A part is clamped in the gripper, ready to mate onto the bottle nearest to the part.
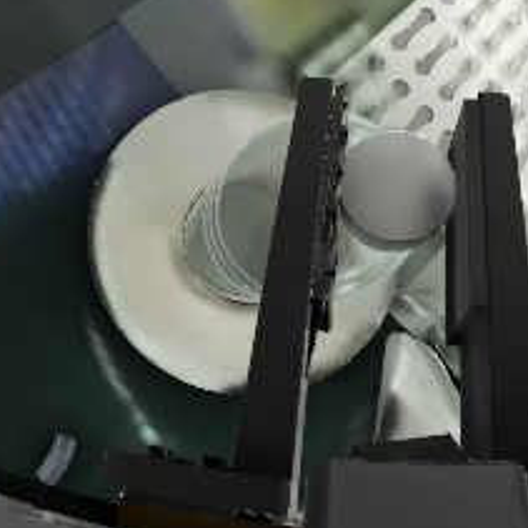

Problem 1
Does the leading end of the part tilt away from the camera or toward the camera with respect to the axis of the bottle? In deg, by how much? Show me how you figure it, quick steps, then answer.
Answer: Leading end at x=391, y=199
10 mm back along its center line: x=396, y=189
If it were straight, that would be at x=409, y=192
The difference has a component of 9.5 px toward the camera
At about 4.3 px/mm, that's 9.5 / 4.3 = 2.2 mm
Its rear end leans asin(2.2 / 10) = 13° that way, so its leading end points away from the camera
Answer: away, 13 degrees
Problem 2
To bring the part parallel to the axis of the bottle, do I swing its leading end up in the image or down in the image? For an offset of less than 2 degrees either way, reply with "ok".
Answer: up
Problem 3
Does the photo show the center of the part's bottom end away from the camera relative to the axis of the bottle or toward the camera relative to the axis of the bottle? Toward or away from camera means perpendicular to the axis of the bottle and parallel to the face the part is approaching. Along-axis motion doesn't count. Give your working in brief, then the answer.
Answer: Leading end at x=391, y=199, bottle at x=394, y=170
Gap along the axis ≈ 7.2 mm
Pushed straight on, it lands at x=380, y=204
Its miss has a component of 27.1 px toward the camera
Scale that way ≈ 3.88 px/mm
Offset = 27.1 / 3.88 = 7.0 mm
Answer: toward
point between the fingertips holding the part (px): x=399, y=127
